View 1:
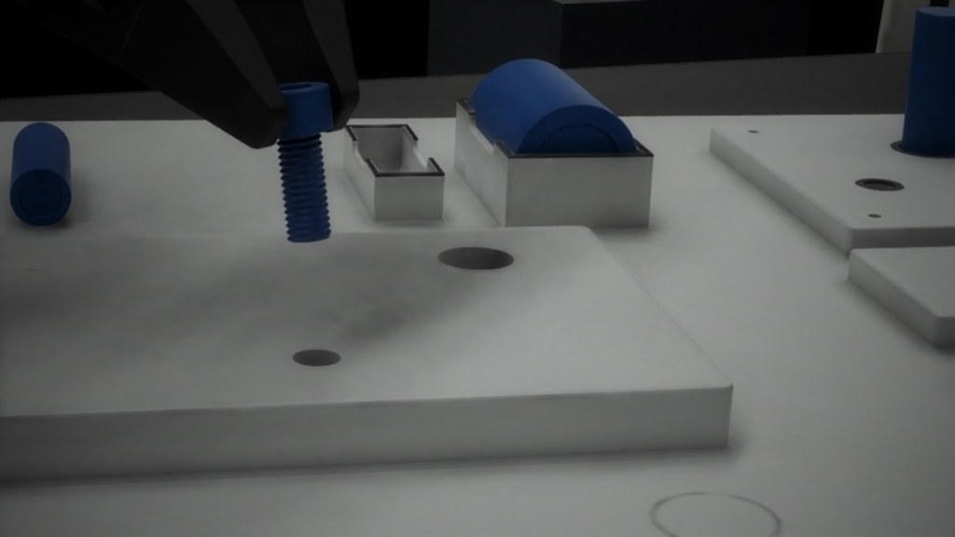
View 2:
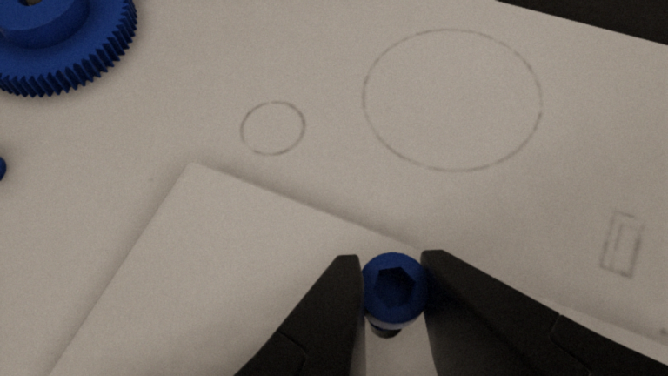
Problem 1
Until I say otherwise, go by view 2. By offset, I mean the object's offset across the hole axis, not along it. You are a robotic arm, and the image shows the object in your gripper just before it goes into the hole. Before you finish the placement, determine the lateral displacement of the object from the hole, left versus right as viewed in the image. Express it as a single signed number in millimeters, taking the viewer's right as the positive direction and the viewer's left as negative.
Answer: -0.6 mm
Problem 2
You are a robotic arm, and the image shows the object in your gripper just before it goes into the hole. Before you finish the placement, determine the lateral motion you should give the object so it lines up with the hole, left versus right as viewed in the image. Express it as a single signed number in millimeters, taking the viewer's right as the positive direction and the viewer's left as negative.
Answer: +0.6 mm
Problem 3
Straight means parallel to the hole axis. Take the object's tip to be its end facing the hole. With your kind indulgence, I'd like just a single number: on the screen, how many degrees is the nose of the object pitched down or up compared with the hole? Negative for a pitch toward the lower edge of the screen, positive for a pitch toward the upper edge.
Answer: +8°
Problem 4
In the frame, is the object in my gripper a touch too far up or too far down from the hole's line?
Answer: down
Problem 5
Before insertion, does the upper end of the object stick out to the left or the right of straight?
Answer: right
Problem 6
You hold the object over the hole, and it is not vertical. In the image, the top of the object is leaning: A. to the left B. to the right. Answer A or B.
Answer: B
